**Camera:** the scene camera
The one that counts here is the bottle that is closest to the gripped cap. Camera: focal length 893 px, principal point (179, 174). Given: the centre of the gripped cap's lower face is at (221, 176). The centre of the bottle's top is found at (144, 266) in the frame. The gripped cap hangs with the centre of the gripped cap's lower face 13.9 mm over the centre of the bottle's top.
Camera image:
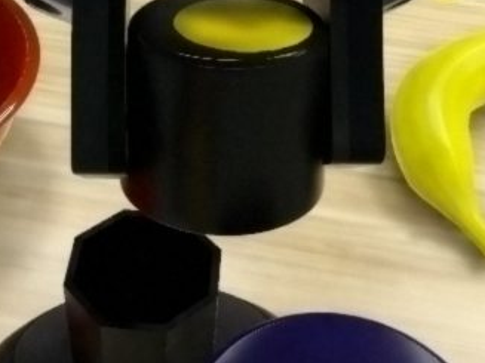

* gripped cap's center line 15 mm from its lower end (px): (225, 91)
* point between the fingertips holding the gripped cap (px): (224, 173)
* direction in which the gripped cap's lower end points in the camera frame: [-0.01, 0.85, 0.53]
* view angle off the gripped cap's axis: 58°
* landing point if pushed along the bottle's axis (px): (217, 235)
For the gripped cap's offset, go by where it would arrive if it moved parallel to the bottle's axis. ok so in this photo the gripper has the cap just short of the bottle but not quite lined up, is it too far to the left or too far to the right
too far to the right
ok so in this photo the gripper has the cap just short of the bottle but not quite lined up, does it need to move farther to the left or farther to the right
farther to the left
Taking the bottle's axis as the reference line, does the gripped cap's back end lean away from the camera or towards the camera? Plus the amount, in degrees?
13° away
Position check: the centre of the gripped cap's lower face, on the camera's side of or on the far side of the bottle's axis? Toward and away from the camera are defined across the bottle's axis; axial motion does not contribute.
far side
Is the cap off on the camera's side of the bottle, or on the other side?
the other side
